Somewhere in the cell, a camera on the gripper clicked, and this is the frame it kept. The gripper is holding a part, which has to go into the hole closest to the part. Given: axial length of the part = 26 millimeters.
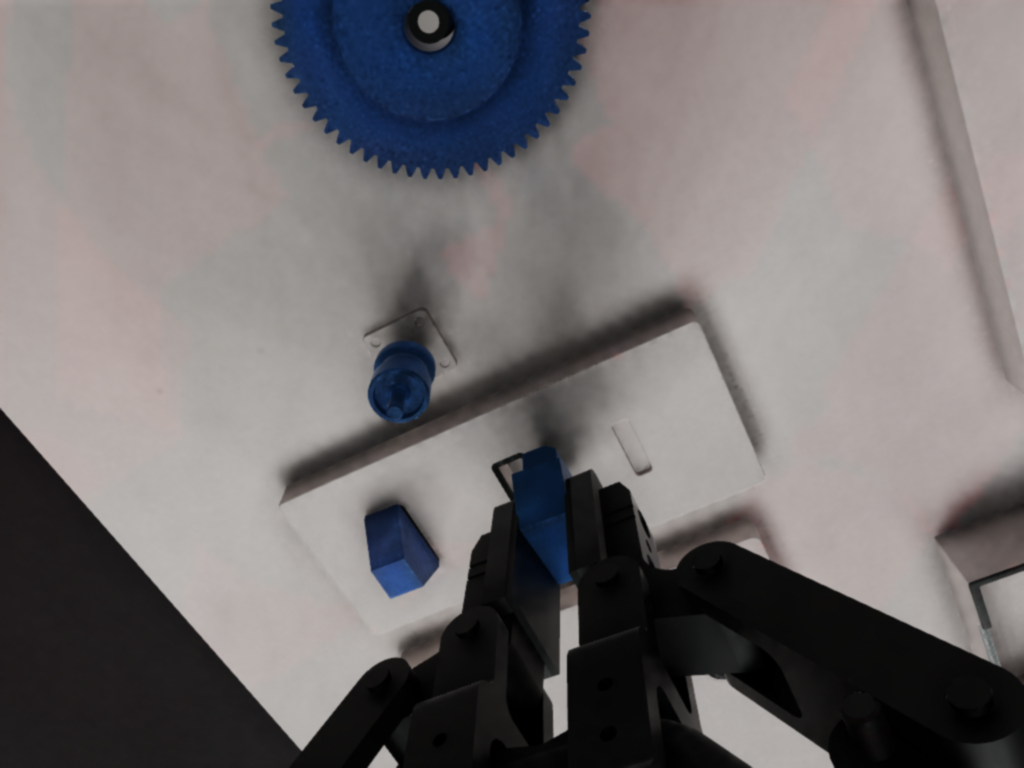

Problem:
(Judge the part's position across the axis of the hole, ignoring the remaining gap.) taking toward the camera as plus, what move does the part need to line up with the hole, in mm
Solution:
-8 mm
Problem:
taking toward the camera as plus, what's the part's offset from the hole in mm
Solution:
+8 mm
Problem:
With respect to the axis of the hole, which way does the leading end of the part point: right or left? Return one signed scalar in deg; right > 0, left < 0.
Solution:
-2
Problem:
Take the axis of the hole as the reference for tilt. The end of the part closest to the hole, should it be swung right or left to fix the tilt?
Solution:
It should be swung right.
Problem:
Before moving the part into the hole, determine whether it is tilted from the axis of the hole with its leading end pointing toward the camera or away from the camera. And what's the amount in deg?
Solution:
toward, 9 degrees
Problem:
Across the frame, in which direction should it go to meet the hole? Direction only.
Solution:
left
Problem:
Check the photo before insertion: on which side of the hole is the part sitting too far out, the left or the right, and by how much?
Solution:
The right, 5 mm
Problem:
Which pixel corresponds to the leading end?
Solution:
(551, 471)
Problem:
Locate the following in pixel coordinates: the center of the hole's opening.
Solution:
(530, 487)
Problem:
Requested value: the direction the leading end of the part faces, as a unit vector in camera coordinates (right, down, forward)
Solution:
[-0.06, -0.59, 0.81]
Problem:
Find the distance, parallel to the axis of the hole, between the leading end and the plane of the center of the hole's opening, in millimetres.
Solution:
5 mm
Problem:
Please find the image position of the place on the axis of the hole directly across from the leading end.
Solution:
(531, 499)
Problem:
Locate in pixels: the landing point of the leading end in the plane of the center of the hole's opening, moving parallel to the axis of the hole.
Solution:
(550, 460)
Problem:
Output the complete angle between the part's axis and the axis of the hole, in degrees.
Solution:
10 degrees
